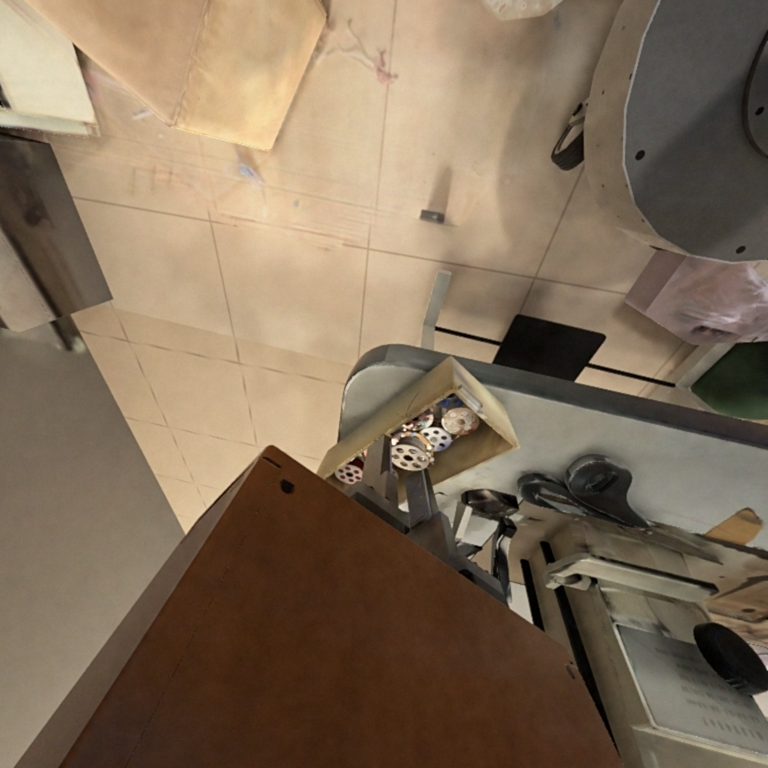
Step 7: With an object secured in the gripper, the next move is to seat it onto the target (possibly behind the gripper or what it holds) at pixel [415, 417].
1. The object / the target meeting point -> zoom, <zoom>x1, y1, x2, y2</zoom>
<zoom>350, 380, 460, 490</zoom>
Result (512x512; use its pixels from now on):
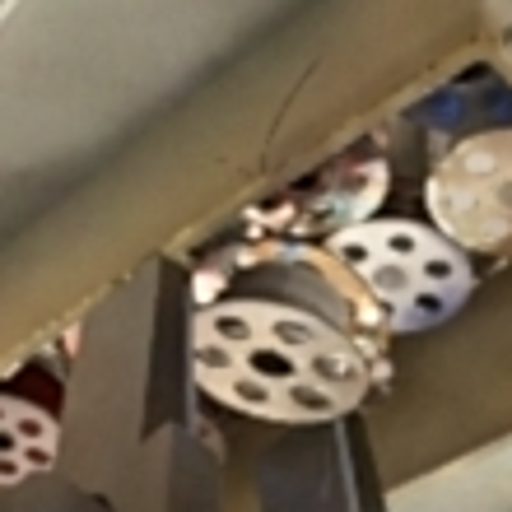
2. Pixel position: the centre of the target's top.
[303, 174]
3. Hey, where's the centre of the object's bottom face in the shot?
[286, 297]
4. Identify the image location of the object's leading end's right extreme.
[380, 318]
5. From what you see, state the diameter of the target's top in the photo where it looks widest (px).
168 px
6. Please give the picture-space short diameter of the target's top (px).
125 px
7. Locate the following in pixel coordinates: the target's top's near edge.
[310, 109]
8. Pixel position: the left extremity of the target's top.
[219, 164]
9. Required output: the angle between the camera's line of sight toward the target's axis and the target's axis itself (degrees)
41.9 deg
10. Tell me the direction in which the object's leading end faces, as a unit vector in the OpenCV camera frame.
[0.27, -0.64, 0.72]
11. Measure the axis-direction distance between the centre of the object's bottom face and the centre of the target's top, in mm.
27.8 mm
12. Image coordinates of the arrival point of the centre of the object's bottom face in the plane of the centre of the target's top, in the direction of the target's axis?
[300, 164]
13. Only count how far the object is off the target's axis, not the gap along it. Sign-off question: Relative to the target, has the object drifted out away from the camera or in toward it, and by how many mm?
In toward the camera, 2.0 mm
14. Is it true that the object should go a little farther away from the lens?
Yes
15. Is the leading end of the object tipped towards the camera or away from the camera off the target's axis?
towards
